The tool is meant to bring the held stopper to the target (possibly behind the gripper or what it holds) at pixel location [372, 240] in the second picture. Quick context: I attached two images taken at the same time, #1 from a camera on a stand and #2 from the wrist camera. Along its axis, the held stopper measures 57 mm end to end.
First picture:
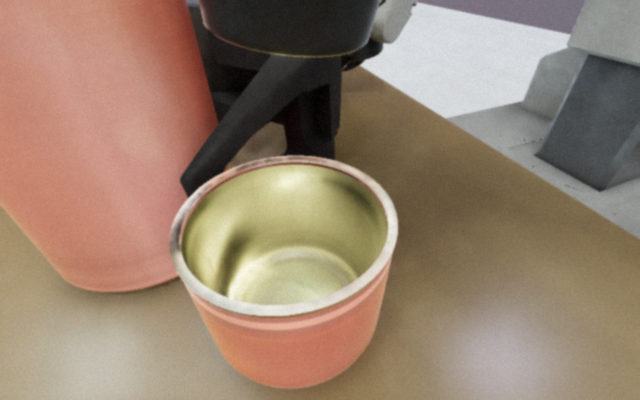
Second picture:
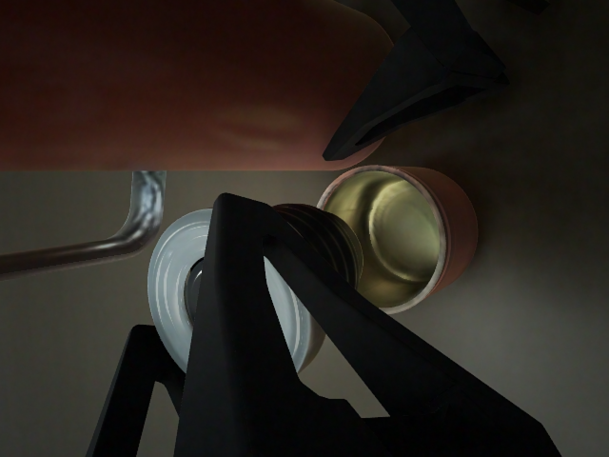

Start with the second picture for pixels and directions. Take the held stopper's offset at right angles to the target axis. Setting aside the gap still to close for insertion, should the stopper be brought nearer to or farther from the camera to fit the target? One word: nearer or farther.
farther
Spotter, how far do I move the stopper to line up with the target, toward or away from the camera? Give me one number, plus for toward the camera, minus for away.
-5 mm
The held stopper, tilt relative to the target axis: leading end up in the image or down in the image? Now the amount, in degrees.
7 degrees up
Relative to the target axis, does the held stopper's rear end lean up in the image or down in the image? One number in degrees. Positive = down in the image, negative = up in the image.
7
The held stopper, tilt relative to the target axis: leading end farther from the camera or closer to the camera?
Farther
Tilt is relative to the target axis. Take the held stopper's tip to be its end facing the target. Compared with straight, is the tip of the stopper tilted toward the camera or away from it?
The tip is tilted 4° away from the camera.
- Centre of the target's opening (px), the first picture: (285, 213)
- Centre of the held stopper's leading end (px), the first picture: (288, 30)
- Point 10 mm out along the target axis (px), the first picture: (282, 185)
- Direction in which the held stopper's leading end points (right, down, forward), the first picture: [-0.12, 0.74, 0.67]
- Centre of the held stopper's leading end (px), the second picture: (321, 255)
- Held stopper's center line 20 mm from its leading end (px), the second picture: (292, 270)
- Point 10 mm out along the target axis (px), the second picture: (361, 243)
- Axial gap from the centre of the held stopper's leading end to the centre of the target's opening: 47 mm
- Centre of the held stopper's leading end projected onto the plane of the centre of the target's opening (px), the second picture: (383, 239)
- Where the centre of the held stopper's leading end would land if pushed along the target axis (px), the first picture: (301, 206)
